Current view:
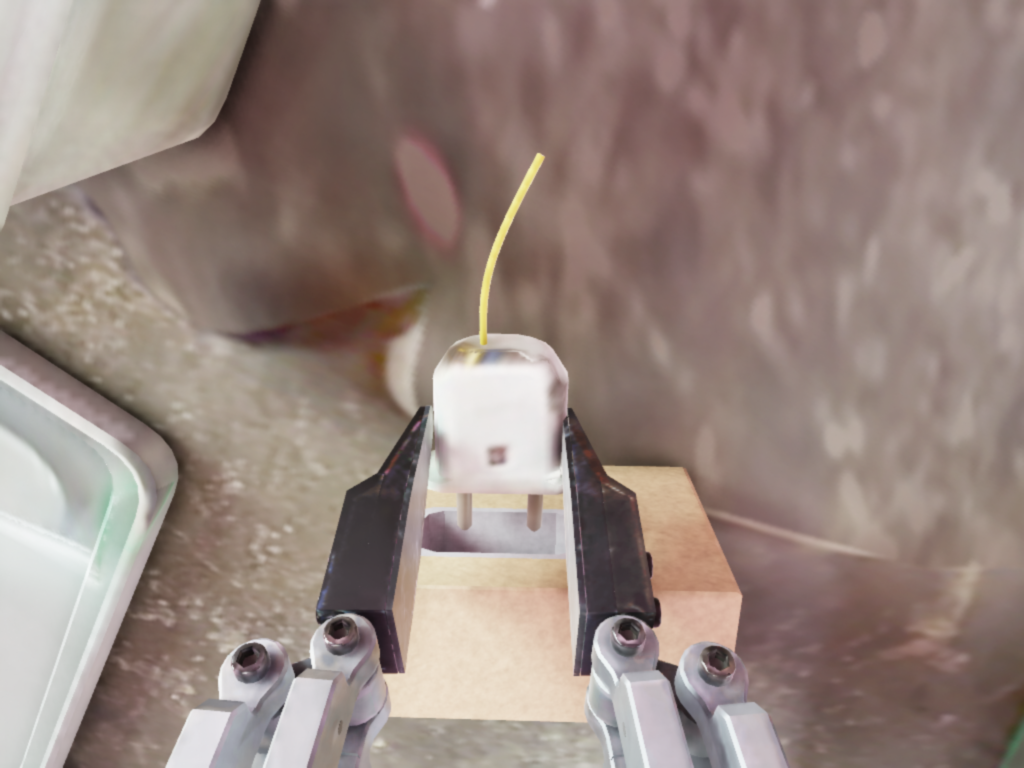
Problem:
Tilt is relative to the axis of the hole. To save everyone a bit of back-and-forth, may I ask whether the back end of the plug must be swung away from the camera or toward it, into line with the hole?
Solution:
Away
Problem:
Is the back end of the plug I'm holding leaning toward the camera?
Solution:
Yes.
